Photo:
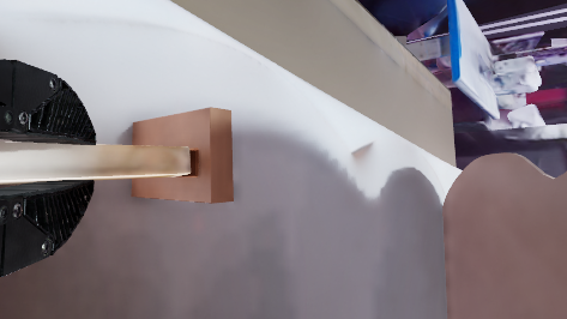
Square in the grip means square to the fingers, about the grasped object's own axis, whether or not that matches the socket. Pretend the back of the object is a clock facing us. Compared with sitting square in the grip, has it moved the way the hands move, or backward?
It has moved backward, 8°.

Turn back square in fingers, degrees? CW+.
+8°

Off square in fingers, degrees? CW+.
-8°

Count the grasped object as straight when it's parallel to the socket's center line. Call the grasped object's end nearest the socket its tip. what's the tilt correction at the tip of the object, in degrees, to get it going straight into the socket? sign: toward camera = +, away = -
-2°

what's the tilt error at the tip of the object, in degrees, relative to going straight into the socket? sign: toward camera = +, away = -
+2°

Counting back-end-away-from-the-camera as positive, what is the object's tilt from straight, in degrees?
2 degrees

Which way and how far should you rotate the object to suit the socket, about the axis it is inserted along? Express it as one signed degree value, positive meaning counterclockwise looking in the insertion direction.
-7°

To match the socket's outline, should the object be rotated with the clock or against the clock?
with

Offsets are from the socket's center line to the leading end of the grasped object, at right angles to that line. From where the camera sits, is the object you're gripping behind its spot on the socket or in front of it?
Behind
